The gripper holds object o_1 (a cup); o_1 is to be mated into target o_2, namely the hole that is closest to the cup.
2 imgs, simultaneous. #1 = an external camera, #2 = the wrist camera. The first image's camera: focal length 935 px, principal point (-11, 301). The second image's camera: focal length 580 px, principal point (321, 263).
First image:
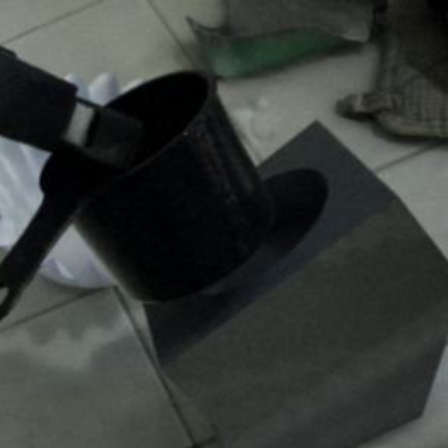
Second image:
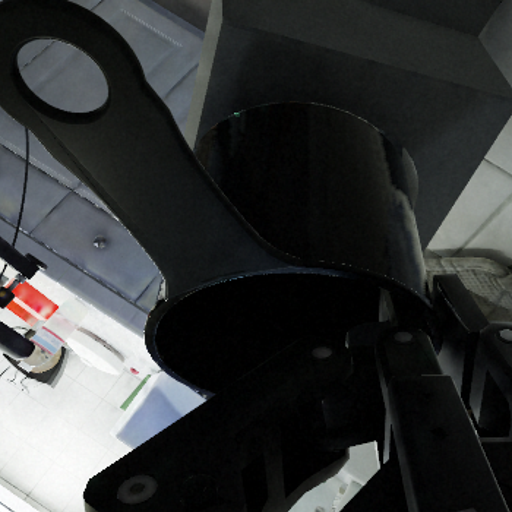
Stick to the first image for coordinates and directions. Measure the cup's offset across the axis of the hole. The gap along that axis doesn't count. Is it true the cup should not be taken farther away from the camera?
No

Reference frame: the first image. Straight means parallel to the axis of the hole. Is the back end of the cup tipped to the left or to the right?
right

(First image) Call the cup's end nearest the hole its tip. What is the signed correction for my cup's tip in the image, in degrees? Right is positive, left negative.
8°

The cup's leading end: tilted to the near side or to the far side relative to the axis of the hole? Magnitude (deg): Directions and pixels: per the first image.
5° to the far side

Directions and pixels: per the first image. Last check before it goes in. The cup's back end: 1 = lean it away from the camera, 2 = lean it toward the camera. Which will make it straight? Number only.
1

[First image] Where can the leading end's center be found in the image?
(196, 247)

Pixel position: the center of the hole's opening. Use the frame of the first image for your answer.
(250, 230)

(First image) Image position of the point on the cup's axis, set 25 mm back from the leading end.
(167, 201)

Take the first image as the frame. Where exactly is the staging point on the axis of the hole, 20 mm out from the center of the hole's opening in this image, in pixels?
(222, 198)

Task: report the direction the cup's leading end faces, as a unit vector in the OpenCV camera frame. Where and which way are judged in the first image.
[0.56, 0.72, 0.42]

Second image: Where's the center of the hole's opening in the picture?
(321, 203)

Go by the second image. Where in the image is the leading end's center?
(296, 184)

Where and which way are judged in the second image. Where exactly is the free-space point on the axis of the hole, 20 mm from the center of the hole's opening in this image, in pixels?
(328, 240)

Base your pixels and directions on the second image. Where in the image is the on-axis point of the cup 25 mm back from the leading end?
(295, 245)

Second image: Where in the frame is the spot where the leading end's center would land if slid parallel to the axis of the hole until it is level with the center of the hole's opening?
(291, 152)

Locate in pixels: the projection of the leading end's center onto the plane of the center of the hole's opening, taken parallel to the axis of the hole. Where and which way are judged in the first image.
(222, 276)

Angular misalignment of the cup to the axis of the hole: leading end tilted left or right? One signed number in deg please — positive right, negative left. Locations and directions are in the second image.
7

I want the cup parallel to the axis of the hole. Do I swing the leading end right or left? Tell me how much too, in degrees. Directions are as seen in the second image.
7° left
